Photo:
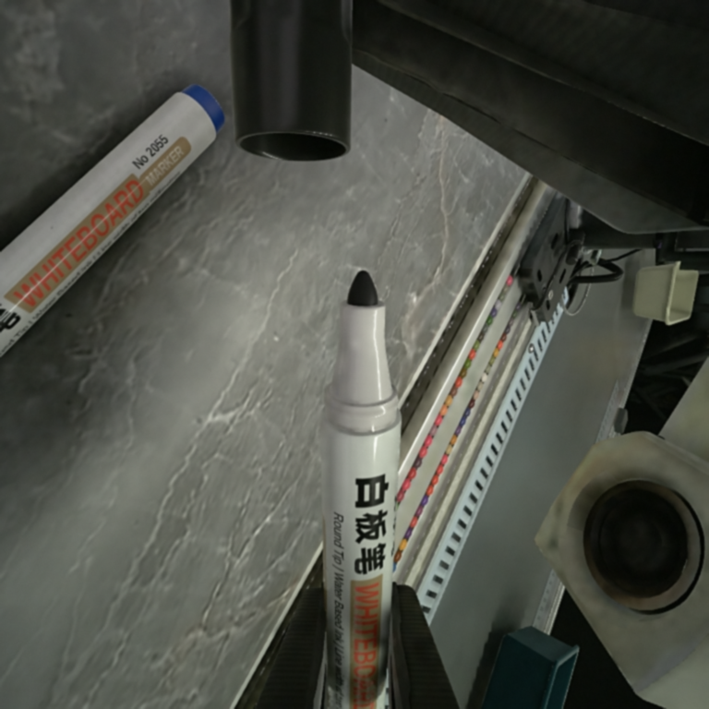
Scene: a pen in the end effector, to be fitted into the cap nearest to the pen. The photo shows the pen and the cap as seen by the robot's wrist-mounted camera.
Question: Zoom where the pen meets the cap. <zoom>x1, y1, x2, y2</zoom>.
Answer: <zoom>250, 130, 650, 530</zoom>
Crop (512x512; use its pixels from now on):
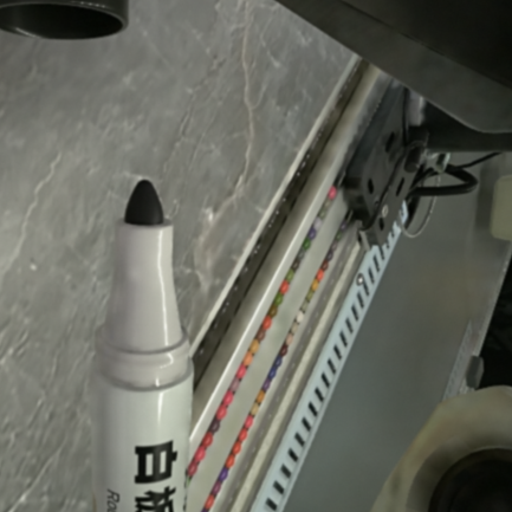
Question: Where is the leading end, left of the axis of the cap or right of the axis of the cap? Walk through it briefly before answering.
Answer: Leading end at (144, 179), cap at (56, 23)
Gap along the axis ≈ 14.8 mm
Pushed straight in, it lands at (147, 37)
Its miss has a component of 91.4 px right
Scale that way ≈ 9.87 px/mm
Offset = 91.4 / 9.87 = 9.3 mm
Answer: Right
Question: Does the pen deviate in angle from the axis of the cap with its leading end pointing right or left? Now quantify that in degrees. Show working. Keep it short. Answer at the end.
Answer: Leading end at (144, 179)
30 mm back along its center line: (140, 403)
If it were straight, that would be at (139, 416)
The difference has a component of 2.9 px right
At about 7.52 px/mm, that's 2.9 / 7.52 = 0.4 mm
Its tail end leans asin(0.4 / 30) = 1° that way, so its leading end points left
Answer: 1 degree left
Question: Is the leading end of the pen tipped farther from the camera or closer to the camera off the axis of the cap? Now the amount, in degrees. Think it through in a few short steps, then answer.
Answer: If it were straight, the pen would be seen about 92° from end-on
It's seen about 98° from end-on
Its tail end leans 98 - 92 = 6° farther from the camera, so its leading end points closer to the camera
Answer: 6 degrees closer
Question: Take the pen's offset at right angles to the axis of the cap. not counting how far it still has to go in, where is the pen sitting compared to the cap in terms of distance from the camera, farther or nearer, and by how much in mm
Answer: farther, 4.6 mm
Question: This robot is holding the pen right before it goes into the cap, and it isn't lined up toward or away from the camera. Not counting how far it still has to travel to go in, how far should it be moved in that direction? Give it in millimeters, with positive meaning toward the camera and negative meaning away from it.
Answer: +4.6 mm
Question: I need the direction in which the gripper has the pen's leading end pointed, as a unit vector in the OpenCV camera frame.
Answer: [0.01, -0.94, -0.35]
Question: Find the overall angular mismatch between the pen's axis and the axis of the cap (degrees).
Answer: 6
